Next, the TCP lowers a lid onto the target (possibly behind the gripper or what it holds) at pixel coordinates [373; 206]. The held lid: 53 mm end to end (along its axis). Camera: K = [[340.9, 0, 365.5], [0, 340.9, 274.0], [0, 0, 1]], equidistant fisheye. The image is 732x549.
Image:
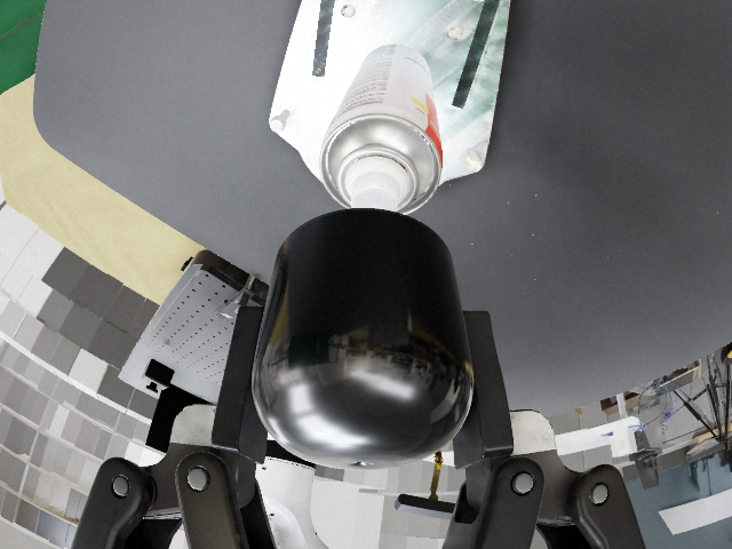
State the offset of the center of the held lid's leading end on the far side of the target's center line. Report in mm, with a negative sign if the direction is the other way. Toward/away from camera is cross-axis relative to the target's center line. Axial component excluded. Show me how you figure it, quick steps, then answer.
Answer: Leading end at (364, 279), target at (373, 206)
Gap along the axis ≈ 31.4 mm
Pushed straight on, it lands at (374, 212)
Its miss has a component of 5.4 px away from the camera
Scale that way ≈ 2.17 px/mm
Offset = 5.4 / 2.17 = 2.5 mm
=> 2.5

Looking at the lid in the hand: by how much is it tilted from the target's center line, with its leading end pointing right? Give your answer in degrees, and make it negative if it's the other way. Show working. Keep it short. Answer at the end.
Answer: Leading end at (364, 279)
50 mm back along its center line: (361, 452)
If it were straight, that would be at (337, 452)
The difference has a component of 23.7 px right
At about 4.56 px/mm, that's 23.7 / 4.56 = 5.2 mm
Its tail end leans asin(5.2 / 50) = 6° that way, so its leading end points left
=> -6

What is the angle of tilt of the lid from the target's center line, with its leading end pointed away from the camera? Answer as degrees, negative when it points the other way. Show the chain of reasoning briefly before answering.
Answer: If it were straight, the lid would be seen about 51° from end-on
It's seen about 49° from end-on
Its tail end leans 51 - 49 = 2° toward the camera, so its leading end points away from the camera
=> 2

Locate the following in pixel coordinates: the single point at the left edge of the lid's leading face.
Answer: (275, 272)

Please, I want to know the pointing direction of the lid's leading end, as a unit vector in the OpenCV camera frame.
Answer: [0.01, -0.74, 0.67]

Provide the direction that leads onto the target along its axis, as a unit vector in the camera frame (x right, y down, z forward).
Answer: [0.11, -0.76, 0.64]

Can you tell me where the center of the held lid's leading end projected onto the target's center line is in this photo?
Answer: (362, 273)

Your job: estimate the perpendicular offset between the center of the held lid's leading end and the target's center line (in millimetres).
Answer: 2.6 mm
